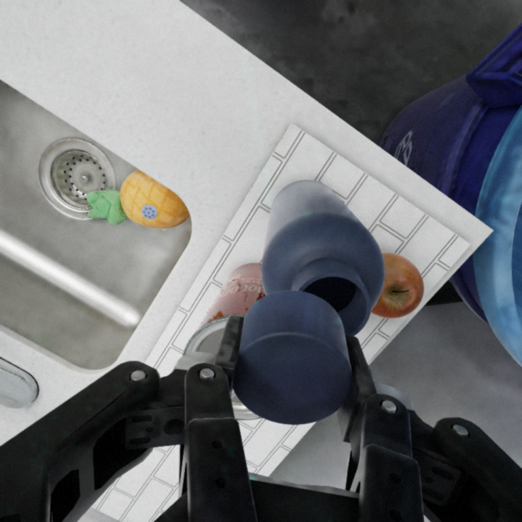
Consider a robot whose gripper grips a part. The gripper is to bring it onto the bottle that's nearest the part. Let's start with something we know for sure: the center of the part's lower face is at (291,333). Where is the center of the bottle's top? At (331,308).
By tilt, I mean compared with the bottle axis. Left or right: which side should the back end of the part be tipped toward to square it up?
Right
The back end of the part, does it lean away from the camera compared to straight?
Yes
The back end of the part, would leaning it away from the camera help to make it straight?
No
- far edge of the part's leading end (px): (299,372)
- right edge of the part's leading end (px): (343,328)
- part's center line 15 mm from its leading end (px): (291,357)
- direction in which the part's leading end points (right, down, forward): [0.09, -0.43, 0.90]
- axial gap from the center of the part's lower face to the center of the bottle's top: 22.7 mm
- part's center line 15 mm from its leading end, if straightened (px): (292,353)
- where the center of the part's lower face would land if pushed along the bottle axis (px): (290,308)
